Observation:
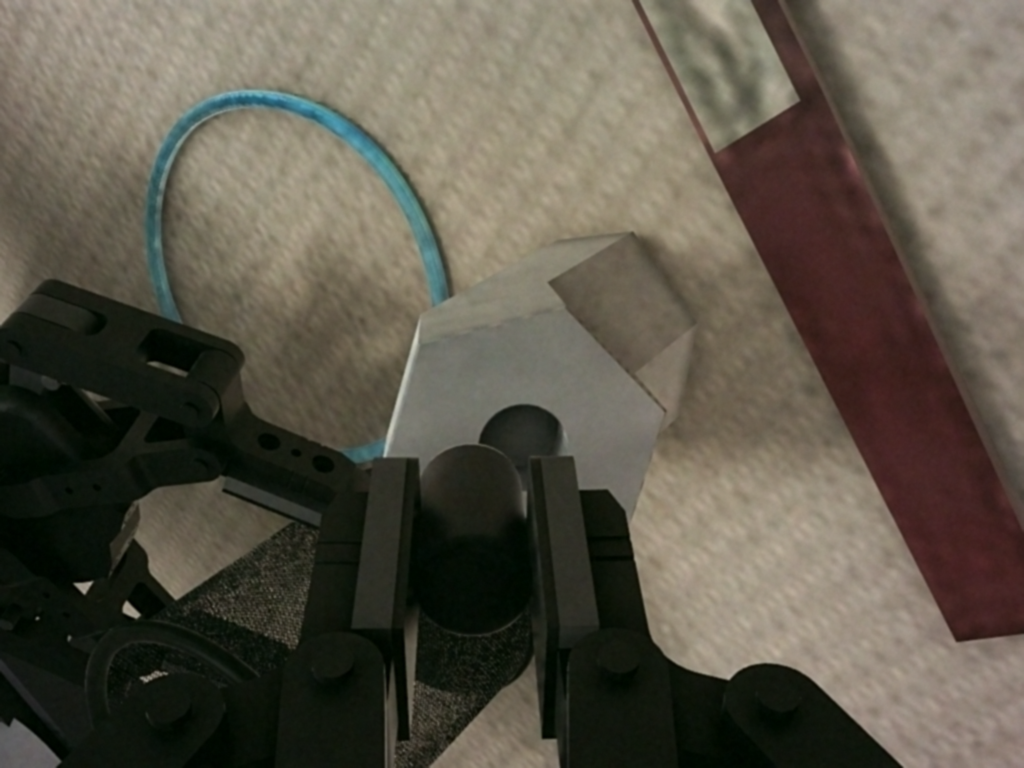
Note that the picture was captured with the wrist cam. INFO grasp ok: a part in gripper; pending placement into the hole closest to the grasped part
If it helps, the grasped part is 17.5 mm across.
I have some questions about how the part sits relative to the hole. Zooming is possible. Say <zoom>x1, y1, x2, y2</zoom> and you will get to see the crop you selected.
<zoom>350, 260, 690, 600</zoom>
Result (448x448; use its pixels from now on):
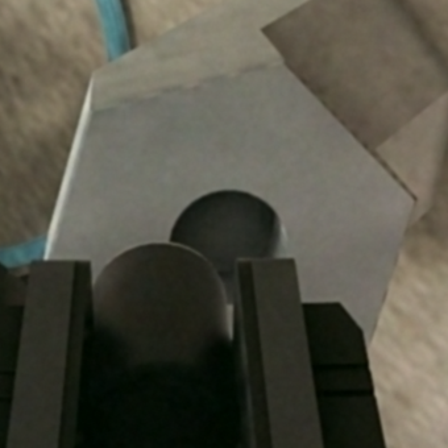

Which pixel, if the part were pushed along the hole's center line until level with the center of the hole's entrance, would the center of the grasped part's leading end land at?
(151, 230)

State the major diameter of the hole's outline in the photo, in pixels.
119 px

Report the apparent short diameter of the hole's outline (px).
114 px

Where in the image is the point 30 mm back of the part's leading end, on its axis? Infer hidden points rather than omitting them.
(163, 428)

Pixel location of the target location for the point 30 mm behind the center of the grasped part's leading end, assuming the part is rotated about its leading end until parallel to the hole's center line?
(165, 375)

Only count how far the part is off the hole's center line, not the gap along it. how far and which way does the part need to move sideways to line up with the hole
12 mm right

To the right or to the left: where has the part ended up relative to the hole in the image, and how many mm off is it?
To the left, 12 mm

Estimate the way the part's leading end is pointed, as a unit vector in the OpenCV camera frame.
[-0.05, -0.41, 0.91]

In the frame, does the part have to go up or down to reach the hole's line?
It has to go down in the frame.

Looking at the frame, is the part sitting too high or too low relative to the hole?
Too high

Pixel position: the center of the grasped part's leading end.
(158, 297)

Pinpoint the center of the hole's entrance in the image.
(228, 247)

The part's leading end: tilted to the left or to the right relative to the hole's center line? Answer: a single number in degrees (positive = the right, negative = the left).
0

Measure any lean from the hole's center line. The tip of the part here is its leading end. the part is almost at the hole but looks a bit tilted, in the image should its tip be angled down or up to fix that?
its tip should be angled down.

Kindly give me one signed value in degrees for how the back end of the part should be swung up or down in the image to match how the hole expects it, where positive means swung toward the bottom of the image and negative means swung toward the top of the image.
-13°
